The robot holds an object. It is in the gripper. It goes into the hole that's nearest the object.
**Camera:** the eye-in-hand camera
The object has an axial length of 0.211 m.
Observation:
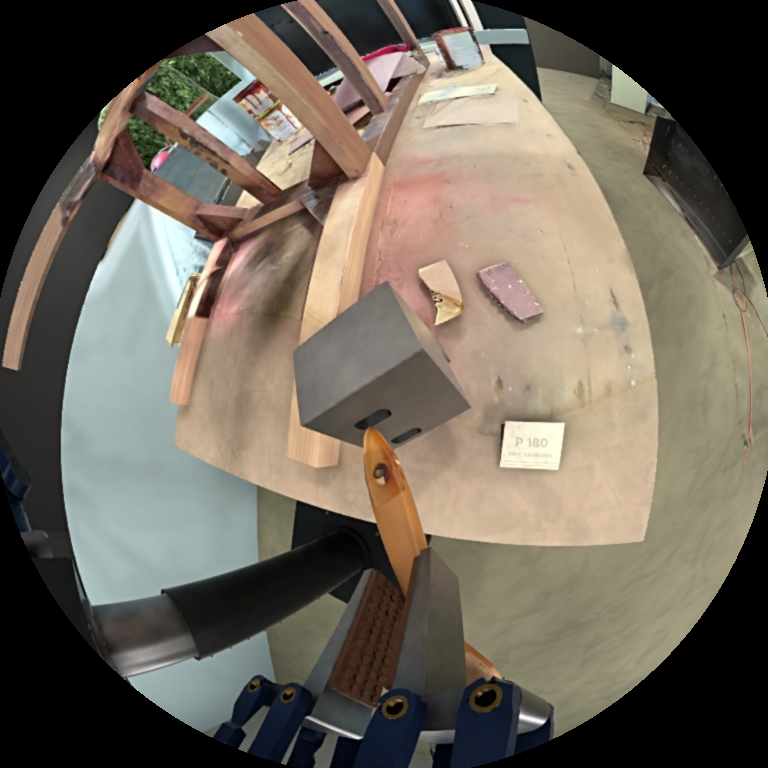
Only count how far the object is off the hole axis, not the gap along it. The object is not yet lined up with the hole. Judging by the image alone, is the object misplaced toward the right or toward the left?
Toward the left
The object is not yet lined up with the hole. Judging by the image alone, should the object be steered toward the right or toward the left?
Toward the right
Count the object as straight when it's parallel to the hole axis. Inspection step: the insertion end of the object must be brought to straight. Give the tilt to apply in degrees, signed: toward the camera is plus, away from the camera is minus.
13°
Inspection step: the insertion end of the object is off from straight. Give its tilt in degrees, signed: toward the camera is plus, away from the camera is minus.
-13°
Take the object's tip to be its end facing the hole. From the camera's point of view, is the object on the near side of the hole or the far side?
The near side.
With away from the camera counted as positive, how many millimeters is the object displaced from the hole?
-5 mm
